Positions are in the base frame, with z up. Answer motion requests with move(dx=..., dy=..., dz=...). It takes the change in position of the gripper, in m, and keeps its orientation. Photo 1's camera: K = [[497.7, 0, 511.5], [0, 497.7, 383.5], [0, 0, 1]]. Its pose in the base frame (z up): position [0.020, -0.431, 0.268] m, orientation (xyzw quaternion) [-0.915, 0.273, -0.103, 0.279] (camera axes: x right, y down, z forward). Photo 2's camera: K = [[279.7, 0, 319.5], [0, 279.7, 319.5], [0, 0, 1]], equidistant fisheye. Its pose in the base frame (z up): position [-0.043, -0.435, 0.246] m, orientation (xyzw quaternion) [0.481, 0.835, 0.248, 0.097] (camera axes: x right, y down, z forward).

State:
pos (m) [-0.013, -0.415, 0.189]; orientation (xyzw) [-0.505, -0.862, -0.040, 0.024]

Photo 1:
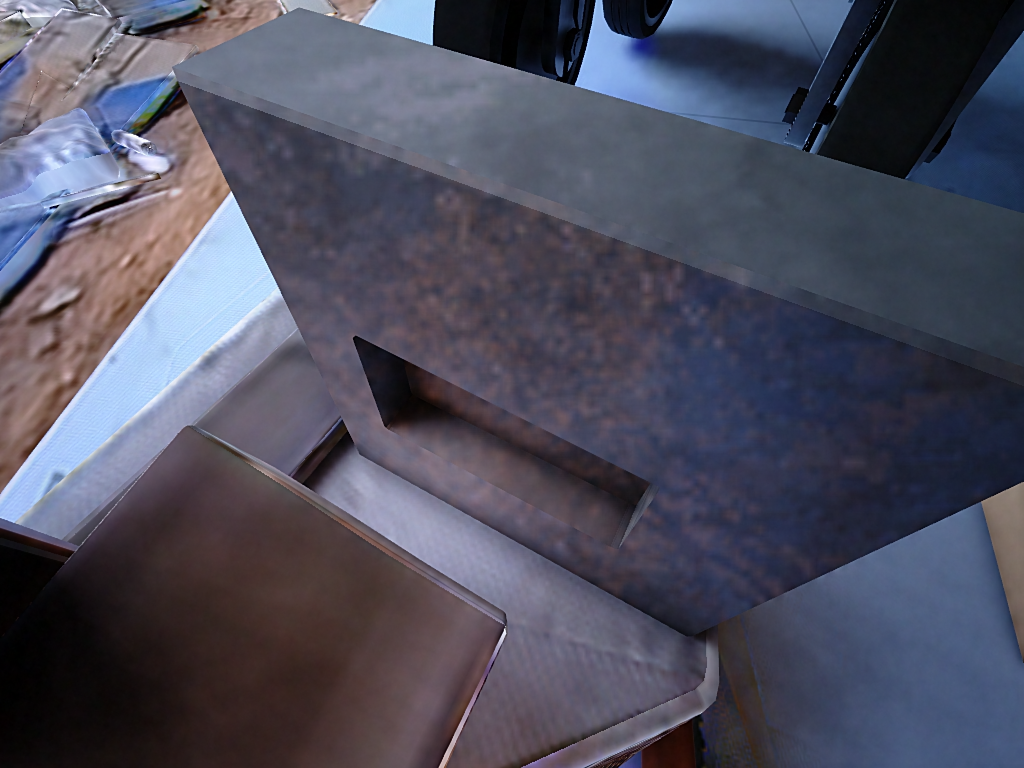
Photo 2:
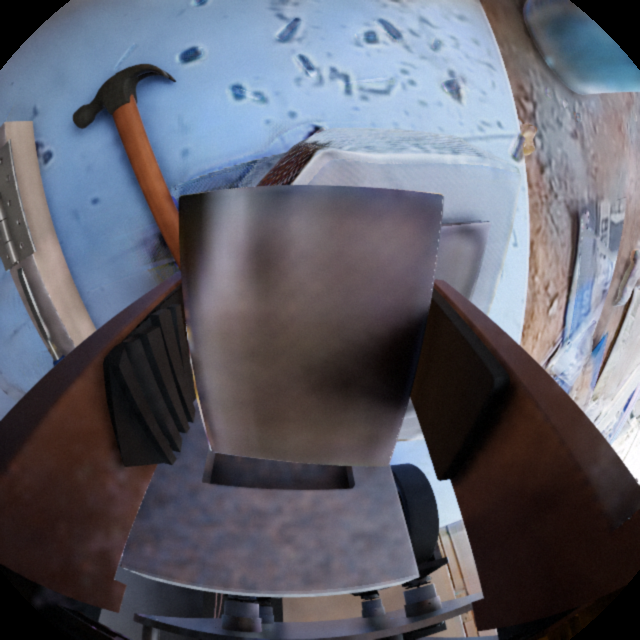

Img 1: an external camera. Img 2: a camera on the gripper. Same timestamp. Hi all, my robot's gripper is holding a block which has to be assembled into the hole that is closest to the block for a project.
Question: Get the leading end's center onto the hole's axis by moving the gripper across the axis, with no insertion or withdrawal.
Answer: move(dx=0.004, dy=-0.007, dz=-0.008)
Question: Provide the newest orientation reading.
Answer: [-0.505, -0.862, -0.040, 0.024]
